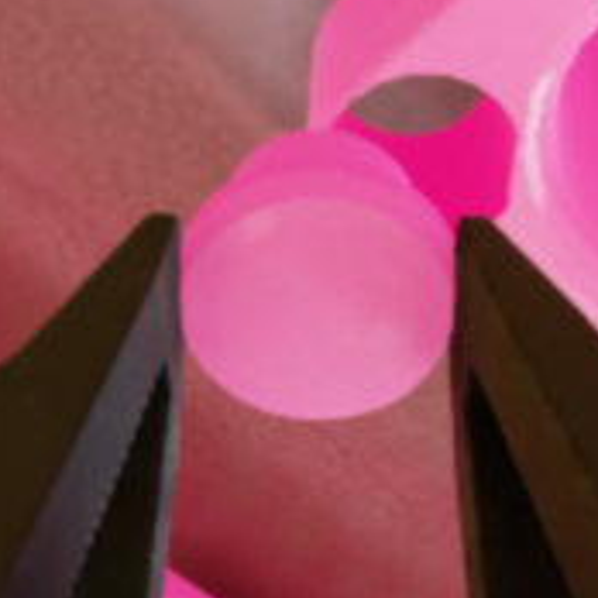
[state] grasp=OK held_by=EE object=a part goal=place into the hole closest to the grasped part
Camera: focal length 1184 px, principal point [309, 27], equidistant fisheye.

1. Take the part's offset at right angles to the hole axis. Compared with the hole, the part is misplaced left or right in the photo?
Left

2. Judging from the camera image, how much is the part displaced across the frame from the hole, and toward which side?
12.2 mm toward the left

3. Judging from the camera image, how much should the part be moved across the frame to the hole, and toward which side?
12.2 mm toward the right

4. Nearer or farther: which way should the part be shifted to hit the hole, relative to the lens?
Nearer
